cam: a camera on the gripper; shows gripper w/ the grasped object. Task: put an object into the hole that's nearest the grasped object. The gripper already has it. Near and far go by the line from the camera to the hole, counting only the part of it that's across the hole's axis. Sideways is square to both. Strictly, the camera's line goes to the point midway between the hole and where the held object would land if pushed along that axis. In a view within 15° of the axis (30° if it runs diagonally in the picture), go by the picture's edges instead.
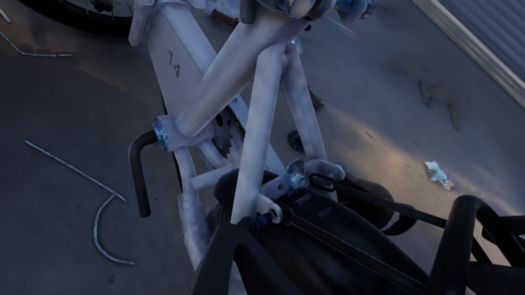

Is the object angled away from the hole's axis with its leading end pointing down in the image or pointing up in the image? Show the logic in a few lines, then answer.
Leading end at (268,216)
10 mm back along its center line: (258,222)
If it were straight, that would be at (255,225)
The difference has a component of 1.1 px up in the image
At about 1.88 px/mm, that's 1.1 / 1.88 = 0.6 mm
Its tail end leans asin(0.6 / 10) = 3° that way, so its leading end points down in the image
=> down
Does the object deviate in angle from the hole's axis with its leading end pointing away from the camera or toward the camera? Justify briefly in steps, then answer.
If it were straight, the object would be seen about 58° from end-on
It's seen about 41° from end-on
Its tail end leans 58 - 41 = 17° toward the camera, so its leading end points away from the camera
=> away
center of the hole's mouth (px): (272,214)
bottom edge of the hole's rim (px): (276,219)
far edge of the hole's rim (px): (270,215)
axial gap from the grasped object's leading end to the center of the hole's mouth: 3.4 mm
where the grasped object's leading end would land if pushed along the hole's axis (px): (272,214)
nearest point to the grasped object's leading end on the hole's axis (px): (268,216)
